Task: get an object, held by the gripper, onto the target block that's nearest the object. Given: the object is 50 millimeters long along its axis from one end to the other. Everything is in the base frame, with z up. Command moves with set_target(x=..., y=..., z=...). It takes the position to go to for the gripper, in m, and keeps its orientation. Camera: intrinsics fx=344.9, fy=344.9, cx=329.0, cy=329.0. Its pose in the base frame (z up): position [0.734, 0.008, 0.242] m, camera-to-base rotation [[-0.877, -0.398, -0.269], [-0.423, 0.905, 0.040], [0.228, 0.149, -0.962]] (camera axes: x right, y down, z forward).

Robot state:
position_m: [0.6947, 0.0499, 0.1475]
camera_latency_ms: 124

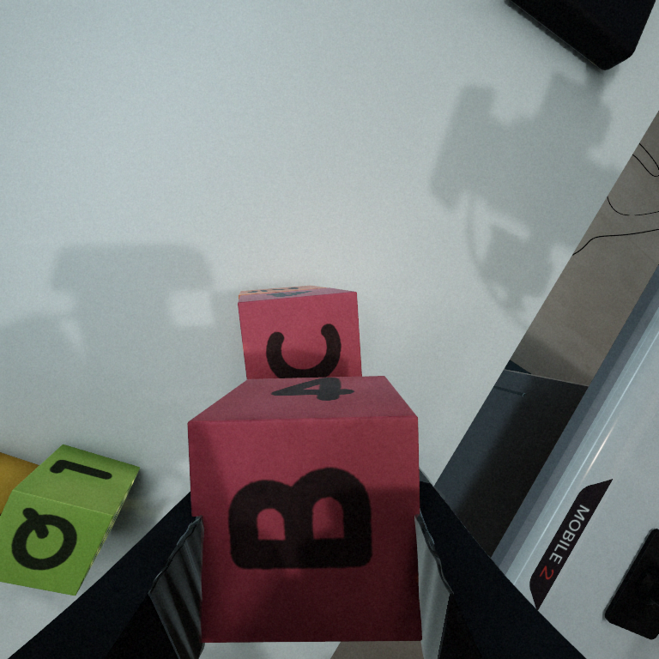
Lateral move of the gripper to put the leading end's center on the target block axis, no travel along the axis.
set_target(x=0.7070, y=0.0252, z=0.1475)
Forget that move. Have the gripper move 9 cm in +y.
set_target(x=0.6947, y=0.1399, z=0.1475)
